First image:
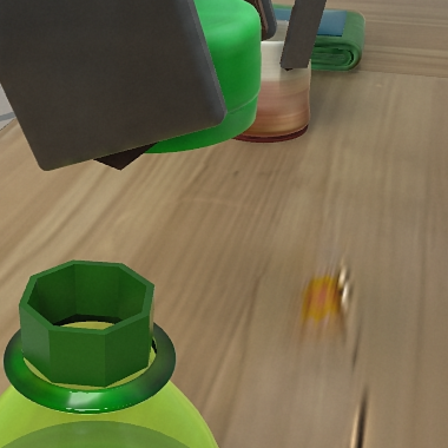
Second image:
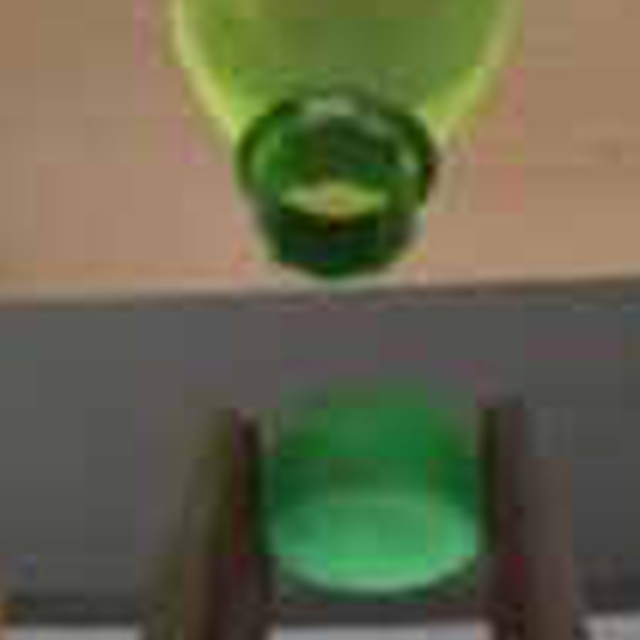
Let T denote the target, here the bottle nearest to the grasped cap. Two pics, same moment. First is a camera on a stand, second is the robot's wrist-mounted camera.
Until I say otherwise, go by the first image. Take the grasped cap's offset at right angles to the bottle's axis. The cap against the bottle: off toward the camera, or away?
away

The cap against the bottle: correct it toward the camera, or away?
toward the camera

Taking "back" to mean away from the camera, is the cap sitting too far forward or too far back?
too far back

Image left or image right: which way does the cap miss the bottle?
Image right

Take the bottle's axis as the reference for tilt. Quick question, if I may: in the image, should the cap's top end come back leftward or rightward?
It should come back 3° rightward.
